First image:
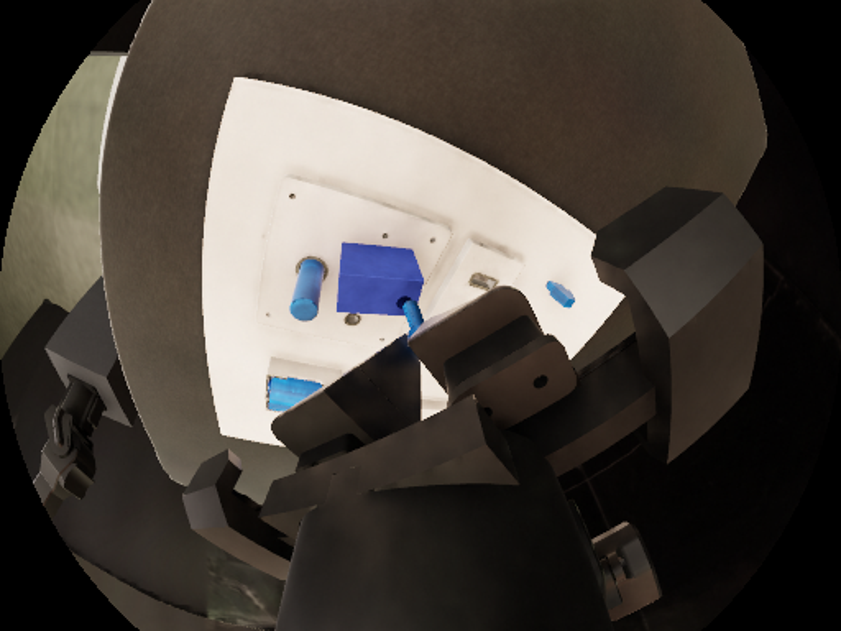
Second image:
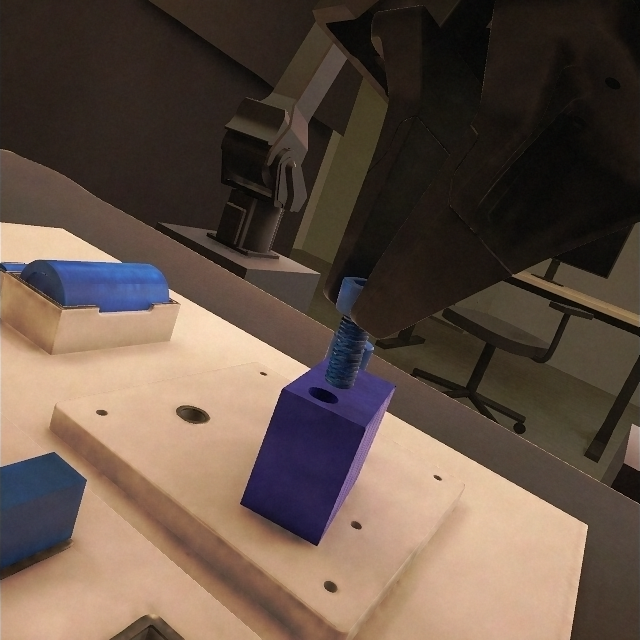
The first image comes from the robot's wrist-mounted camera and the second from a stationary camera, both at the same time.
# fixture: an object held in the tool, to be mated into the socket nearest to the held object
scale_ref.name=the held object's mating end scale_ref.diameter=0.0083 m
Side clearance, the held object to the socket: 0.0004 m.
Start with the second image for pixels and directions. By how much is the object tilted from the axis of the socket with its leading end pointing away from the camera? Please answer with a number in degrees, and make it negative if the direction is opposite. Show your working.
Leading end at (338, 381)
10 mm back along its center line: (348, 348)
If it were straight, that would be at (351, 348)
The difference has a component of 0.8 px towards the camera
At about 1.02 px/mm, that's 0.8 / 1.02 = 0.8 mm
Its tail end leans asin(0.8 / 10) = 5° that way, so its leading end points away from the camera
=> 5

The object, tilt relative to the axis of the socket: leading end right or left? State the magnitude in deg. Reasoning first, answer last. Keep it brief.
Leading end at (338, 381)
10 mm back along its center line: (348, 348)
If it were straight, that would be at (351, 348)
The difference has a component of 3.1 px left
At about 3.77 px/mm, that's 3.1 / 3.77 = 0.8 mm
Its tail end leans asin(0.8 / 10) = 5° that way, so its leading end points right
=> 5 degrees right

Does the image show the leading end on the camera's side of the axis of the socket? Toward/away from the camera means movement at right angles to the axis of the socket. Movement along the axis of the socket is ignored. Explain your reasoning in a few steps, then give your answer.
The second image: leading end at (338, 381), socket at (323, 395)
The first image: leading end at (410, 305), socket at (404, 302)
Let g be the gap along the axis, d the offset away from the second image's camera, and s the offset to the right in the second image
s ≈ 2.7 mm
In the second image it looks 4.9 mm out along the axis: 0.93 g + 0.36 d = 4.9
In the first image it looks 2.7 mm across the axis (right is positive): -0.98 d + 0.2 s = 2.7
Solving: g = 6.1 mm, d = -2.2 mm
=> yes

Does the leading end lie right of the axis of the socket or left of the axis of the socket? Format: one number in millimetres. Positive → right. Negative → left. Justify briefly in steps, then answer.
Leading end at (338, 381), socket at (323, 395)
Gap along the axis ≈ 6.1 mm
Pushed straight in, it lands at (331, 401)
Its miss has a component of 9.8 px right
Scale that way ≈ 3.64 px/mm
Offset = 9.8 / 3.64 = 2.7 mm
=> 2.7

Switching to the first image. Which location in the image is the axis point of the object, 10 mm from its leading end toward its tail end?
(414, 318)

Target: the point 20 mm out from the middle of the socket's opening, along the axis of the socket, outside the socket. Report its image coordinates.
(410, 327)

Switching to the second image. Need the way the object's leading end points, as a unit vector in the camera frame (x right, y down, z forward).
[-0.25, 0.92, 0.31]

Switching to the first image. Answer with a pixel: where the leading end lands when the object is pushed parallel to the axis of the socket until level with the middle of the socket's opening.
(408, 298)

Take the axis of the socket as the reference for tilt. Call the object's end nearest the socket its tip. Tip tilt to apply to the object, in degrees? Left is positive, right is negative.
-3°

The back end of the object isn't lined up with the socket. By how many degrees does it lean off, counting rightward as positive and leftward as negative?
+3°
